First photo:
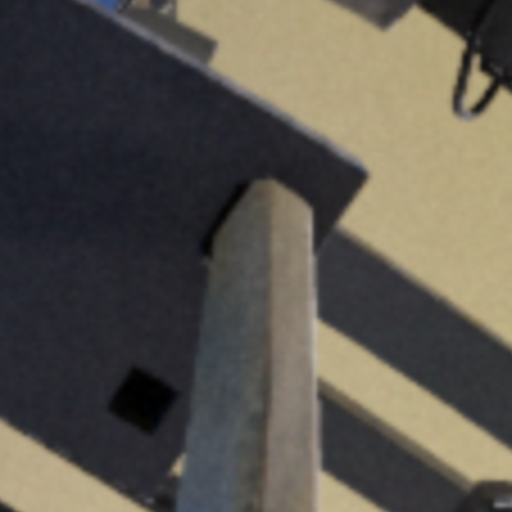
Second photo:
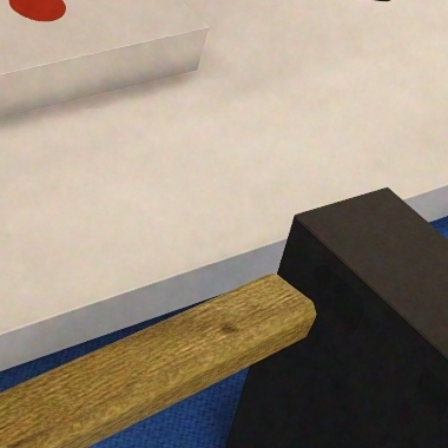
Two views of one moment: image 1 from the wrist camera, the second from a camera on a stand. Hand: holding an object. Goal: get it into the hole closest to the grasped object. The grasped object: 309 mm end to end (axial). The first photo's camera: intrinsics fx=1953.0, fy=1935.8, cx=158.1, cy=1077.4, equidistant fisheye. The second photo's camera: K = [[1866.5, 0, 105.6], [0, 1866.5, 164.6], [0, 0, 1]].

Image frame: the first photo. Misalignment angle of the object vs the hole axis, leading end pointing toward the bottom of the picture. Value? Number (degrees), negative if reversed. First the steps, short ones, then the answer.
Leading end at (263, 228)
50 mm back along its center line: (255, 329)
If it were straight, that would be at (272, 276)
The difference has a component of 53.5 px toward the bottom of the picture
At about 6.8 px/mm, that's 53.5 / 6.8 = 7.9 mm
Its back end leans asin(7.9 / 50) = 9° that way, so its leading end points toward the top of the picture
So: -9
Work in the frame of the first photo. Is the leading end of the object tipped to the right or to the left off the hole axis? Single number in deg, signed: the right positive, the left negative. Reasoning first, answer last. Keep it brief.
Leading end at (263, 228)
50 mm back along its center line: (255, 329)
If it were straight, that would be at (272, 276)
The difference has a component of 16.1 px to the left
At about 7.16 px/mm, that's 16.1 / 7.16 = 2.2 mm
Its back end leans asin(2.2 / 50) = 3° that way, so its leading end points to the right
So: 3
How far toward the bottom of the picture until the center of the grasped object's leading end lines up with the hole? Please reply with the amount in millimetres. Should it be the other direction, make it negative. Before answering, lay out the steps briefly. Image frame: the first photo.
Leading end at (263, 228), hole at (250, 236)
Gap along the axis ≈ 11.7 mm
Pushed straight in, it lands at (261, 219)
Its miss has a component of 16.9 px toward the top of the picture
Scale that way ≈ 5.63 px/mm
Offset = 16.9 / 5.63 = 3.0 mm
So: 3.0
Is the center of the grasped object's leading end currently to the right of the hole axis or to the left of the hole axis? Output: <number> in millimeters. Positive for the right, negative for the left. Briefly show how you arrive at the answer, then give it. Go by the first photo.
Leading end at (263, 228), hole at (250, 236)
Gap along the axis ≈ 11.7 mm
Pushed straight in, it lands at (261, 219)
Its miss has a component of 10.3 px to the right
Scale that way ≈ 5.92 px/mm
Offset = 10.3 / 5.92 = 1.7 mm
So: 1.7
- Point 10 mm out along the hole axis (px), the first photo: (252, 244)
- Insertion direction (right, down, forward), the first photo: [0.02, -0.55, 0.84]
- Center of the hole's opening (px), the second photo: (334, 300)
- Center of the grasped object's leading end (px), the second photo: (288, 304)
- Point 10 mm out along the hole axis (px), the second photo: (302, 311)
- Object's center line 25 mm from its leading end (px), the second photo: (217, 338)
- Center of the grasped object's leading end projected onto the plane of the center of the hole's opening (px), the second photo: (325, 292)
